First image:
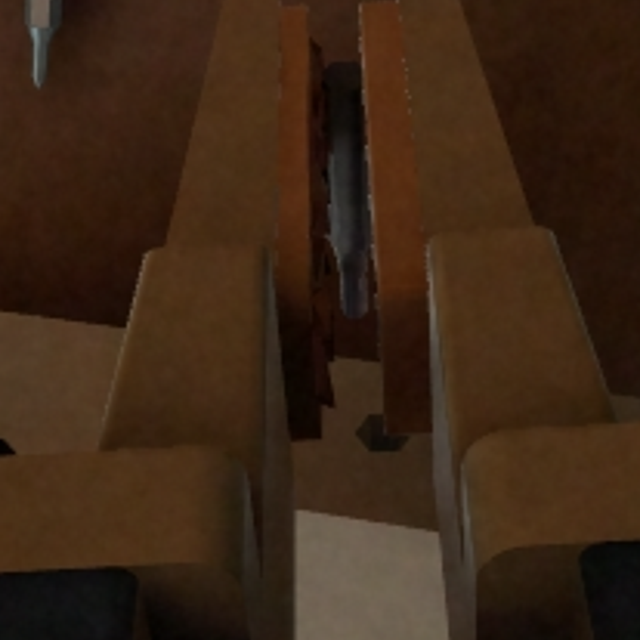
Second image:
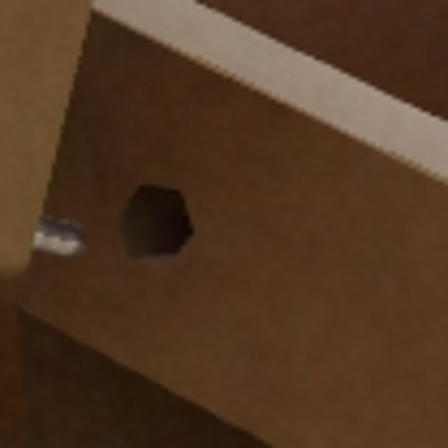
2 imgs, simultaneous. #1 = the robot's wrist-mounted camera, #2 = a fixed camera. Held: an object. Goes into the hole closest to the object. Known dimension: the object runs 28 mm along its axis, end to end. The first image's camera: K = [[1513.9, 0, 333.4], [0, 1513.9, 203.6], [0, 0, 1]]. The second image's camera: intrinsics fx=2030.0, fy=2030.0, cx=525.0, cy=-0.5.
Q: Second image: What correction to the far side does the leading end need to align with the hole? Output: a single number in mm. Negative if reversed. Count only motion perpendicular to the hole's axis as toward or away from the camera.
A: 1.9
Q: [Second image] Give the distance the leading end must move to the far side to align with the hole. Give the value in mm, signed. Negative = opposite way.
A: 1.9
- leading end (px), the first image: x=354, y=312
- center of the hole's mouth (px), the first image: x=384, y=432
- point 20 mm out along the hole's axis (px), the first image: x=375, y=274
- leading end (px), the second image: x=72, y=242
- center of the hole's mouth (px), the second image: x=154, y=224
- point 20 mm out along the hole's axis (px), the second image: x=1, y=229
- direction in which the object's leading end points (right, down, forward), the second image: [0.25, 0.22, 0.94]
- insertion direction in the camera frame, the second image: [0.26, 0.09, 0.96]
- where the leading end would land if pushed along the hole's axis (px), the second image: x=181, y=237
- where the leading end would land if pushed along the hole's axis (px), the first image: x=363, y=429
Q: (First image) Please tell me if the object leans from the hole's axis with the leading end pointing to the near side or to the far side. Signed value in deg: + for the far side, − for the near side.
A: 7
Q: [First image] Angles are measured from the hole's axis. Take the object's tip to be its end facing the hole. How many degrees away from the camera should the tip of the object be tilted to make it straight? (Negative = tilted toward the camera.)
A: -7°
